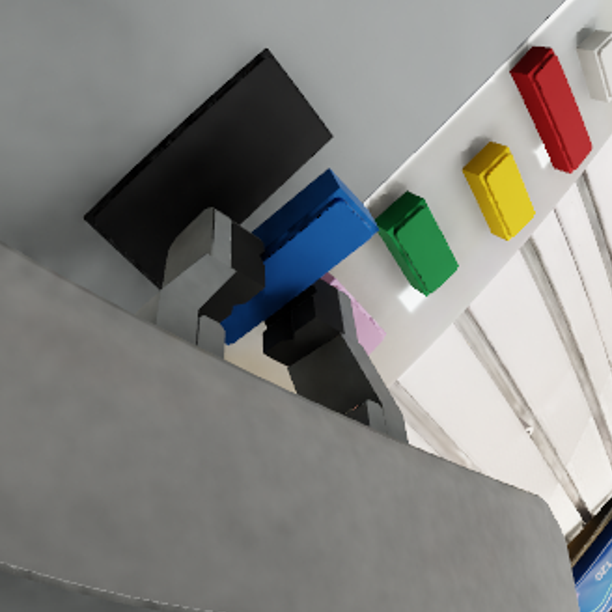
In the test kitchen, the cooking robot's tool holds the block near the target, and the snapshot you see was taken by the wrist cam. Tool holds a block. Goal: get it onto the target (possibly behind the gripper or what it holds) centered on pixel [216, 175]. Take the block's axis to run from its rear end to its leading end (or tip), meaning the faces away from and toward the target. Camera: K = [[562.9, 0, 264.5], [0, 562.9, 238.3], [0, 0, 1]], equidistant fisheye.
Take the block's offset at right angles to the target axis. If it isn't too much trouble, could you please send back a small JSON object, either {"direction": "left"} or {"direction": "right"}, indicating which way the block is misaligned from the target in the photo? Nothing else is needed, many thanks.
{"direction": "right"}
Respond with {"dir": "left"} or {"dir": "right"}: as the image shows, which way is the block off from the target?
{"dir": "right"}
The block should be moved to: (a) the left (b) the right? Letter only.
a
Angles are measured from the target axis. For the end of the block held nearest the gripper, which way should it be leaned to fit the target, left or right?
right
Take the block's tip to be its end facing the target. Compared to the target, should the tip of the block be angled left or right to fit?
Left.
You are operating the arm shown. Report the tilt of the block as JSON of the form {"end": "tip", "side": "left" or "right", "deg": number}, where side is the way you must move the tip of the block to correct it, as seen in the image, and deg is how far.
{"end": "tip", "side": "left", "deg": 12}
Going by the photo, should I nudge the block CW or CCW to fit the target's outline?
Nudge it 6° CW.
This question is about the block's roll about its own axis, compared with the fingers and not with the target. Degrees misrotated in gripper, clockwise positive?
+8°
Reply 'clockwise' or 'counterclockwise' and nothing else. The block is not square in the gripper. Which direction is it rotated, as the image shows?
clockwise
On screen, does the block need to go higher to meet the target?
Yes
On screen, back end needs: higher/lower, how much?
Higher, 13°
